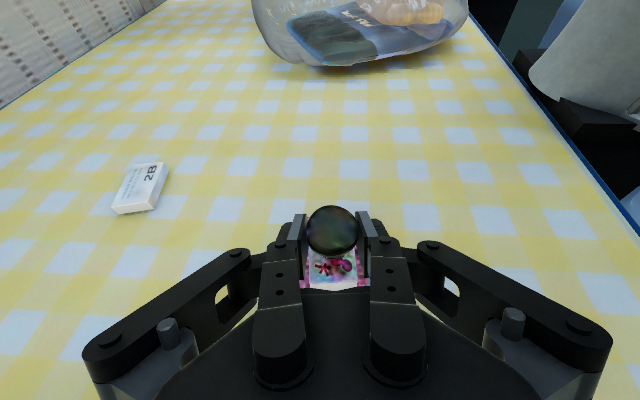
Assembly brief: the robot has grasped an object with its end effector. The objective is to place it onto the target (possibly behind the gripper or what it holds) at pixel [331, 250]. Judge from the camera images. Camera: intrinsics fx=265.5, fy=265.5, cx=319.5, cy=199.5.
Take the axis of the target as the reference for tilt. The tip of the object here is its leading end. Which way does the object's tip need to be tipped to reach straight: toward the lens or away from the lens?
Toward the lens, by 10.7°.
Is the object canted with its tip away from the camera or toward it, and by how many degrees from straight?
Tip away from the camera, 10.7°
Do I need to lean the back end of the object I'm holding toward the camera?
No.
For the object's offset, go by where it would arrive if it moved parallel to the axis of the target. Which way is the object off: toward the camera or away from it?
Away from the camera, 2 mm.
